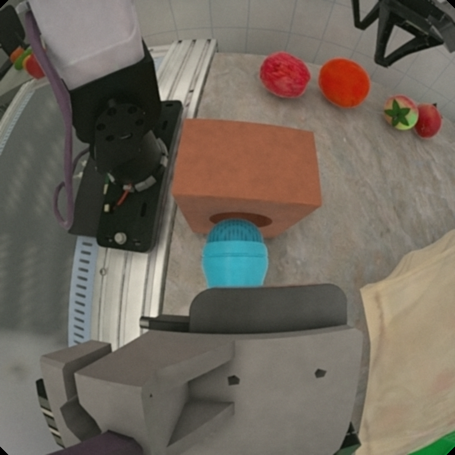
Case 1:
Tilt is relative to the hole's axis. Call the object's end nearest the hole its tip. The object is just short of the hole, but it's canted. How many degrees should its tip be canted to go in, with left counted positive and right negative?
-3°
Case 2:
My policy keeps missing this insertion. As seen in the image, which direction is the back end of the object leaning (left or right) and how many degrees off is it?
Right, 3 degrees
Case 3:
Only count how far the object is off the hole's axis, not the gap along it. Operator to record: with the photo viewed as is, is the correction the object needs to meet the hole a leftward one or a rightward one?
Rightward
